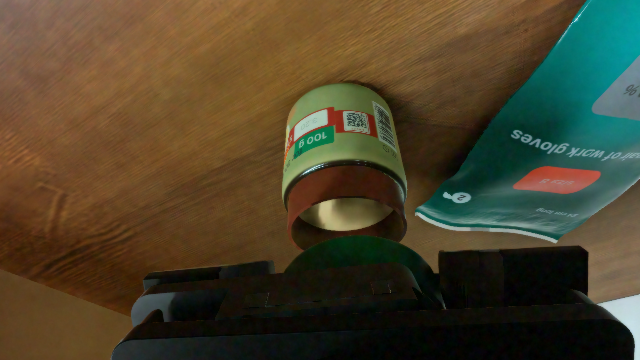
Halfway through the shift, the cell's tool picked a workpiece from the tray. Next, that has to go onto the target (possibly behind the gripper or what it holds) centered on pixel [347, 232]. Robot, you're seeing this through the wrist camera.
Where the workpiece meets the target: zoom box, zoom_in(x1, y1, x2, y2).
zoom_in(210, 80, 490, 360)
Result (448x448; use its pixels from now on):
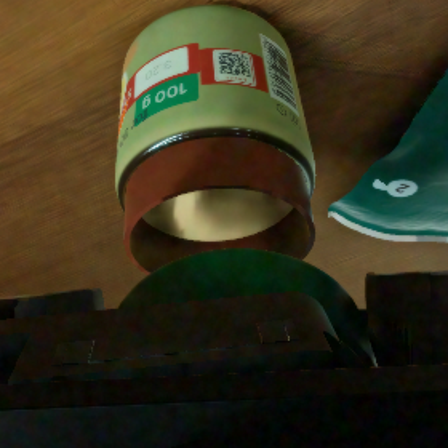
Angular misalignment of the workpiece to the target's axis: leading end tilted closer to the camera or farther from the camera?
farther
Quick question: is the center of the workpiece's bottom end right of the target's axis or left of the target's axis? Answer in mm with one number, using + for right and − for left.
+2.5
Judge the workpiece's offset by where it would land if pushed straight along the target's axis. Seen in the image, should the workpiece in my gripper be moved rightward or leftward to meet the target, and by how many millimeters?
Leftward, 2.5 mm
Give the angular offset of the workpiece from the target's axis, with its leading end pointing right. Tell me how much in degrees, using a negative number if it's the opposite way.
+1
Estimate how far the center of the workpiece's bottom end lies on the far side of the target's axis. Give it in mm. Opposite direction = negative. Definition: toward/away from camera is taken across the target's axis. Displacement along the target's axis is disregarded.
-10.6
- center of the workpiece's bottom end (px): [236, 349]
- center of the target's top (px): [219, 243]
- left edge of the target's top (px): [123, 249]
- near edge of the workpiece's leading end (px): [230, 247]
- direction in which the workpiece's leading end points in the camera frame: [0.04, -0.50, 0.87]
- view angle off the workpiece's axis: 46°
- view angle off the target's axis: 57°
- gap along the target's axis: 39.8 mm
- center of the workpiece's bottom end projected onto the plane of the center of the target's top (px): [226, 223]
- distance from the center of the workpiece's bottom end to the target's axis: 10.9 mm
